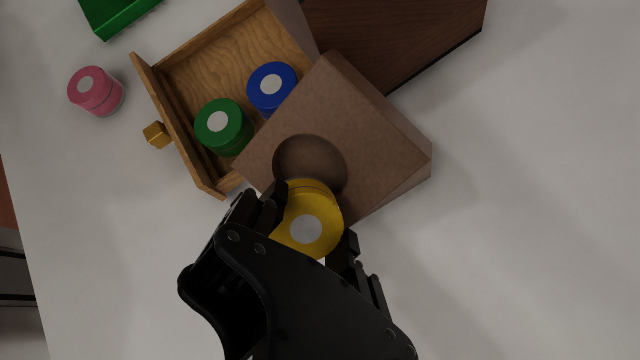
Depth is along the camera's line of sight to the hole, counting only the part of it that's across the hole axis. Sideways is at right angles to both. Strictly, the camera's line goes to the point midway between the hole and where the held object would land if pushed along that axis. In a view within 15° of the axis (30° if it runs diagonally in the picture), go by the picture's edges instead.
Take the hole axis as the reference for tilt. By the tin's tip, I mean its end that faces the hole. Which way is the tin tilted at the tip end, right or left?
Left
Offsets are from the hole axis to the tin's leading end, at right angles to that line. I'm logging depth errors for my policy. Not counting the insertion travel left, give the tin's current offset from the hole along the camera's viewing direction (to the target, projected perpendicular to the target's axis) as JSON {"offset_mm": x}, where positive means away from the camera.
{"offset_mm": 16.8}
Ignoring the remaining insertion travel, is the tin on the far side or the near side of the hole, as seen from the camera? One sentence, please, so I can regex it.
It is on the far side.
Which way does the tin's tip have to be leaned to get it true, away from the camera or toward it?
Toward
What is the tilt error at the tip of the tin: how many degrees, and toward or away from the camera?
17.6° away from the camera
